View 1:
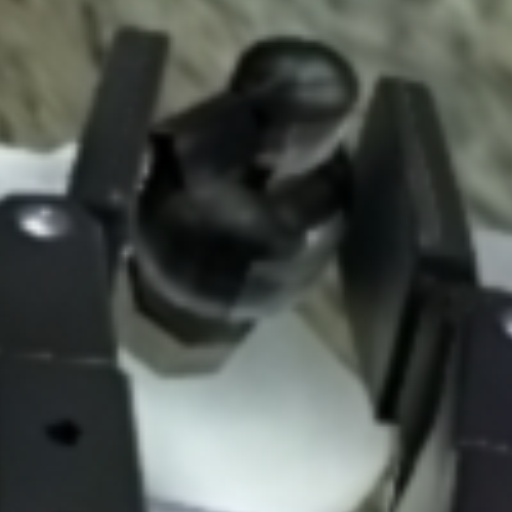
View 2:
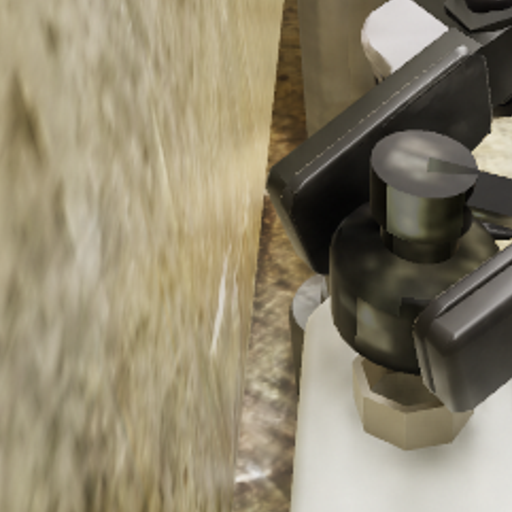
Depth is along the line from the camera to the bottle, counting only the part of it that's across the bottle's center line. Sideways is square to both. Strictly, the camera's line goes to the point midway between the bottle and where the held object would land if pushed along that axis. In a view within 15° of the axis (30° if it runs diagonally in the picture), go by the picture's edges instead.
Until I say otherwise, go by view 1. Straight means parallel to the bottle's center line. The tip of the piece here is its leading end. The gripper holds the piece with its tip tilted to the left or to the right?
The tip is tilted to the right.

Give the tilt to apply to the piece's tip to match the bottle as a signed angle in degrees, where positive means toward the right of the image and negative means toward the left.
-7°

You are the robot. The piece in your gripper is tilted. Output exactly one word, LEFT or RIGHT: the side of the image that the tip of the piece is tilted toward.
RIGHT
